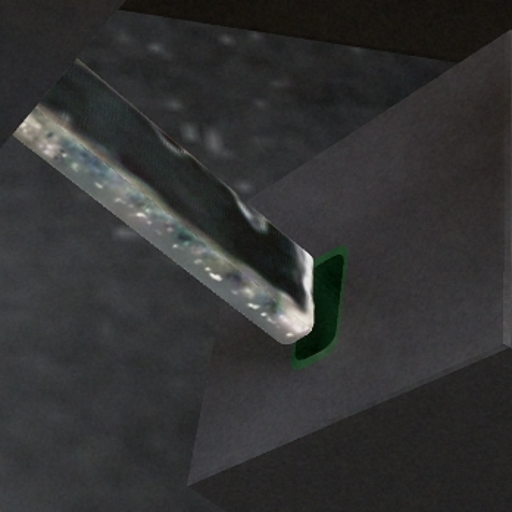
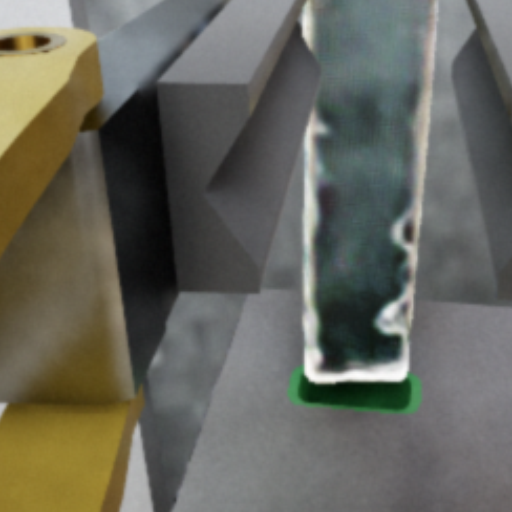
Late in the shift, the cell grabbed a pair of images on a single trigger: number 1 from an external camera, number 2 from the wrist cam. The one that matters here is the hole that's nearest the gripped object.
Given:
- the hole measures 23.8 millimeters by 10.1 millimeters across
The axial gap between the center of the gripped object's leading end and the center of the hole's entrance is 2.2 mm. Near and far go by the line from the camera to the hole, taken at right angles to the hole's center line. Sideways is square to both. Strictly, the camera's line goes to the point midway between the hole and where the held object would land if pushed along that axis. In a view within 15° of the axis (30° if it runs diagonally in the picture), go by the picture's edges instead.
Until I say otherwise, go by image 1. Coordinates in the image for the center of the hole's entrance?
(319, 306)
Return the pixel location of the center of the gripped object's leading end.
(303, 304)
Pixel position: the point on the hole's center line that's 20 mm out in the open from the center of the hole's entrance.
(246, 246)
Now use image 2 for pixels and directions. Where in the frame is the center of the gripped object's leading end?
(356, 373)
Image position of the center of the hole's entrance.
(354, 388)
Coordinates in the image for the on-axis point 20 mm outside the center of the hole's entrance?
(355, 315)
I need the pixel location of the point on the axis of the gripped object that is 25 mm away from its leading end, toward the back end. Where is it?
(359, 279)
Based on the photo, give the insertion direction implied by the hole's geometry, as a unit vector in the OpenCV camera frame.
[-0.02, 0.86, 0.50]
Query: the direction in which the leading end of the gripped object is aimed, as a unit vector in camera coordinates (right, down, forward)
[-0.03, 0.87, 0.49]
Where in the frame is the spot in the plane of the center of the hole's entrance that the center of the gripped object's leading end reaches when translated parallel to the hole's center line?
(355, 381)
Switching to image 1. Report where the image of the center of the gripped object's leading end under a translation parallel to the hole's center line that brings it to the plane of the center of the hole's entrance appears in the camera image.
(311, 310)
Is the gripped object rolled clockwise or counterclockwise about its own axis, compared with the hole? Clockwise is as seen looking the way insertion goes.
counterclockwise
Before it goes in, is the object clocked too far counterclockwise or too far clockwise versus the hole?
counterclockwise
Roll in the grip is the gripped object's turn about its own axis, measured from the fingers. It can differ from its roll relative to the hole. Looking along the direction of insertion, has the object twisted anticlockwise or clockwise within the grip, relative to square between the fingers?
anticlockwise
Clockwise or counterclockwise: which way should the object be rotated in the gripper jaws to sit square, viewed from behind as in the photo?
Clockwise
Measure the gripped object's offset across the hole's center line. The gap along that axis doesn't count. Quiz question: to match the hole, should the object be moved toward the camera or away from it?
Toward it
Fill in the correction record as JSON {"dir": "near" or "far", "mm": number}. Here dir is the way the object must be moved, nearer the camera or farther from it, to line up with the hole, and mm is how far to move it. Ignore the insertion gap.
{"dir": "near", "mm": 1}
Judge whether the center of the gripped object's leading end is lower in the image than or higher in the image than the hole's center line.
lower
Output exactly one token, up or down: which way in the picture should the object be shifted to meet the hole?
up
